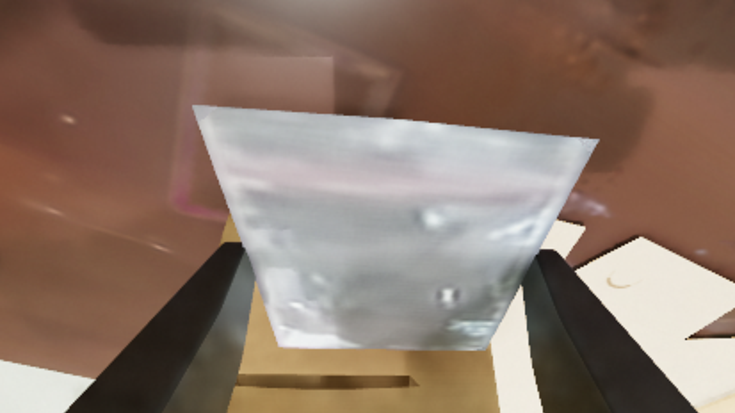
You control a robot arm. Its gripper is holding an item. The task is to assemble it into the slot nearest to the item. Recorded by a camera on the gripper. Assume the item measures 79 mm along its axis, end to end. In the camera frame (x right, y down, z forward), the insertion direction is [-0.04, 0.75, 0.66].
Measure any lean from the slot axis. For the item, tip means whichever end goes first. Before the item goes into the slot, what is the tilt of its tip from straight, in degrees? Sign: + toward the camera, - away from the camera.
-7°
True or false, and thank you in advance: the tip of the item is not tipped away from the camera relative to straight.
False
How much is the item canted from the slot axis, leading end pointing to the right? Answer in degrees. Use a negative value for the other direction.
1
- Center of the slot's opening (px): (320, 382)
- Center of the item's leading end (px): (383, 347)
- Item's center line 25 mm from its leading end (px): (384, 302)
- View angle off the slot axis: 24°
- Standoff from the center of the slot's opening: 17 mm
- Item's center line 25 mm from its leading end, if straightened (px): (384, 287)
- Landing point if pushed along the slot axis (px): (382, 379)
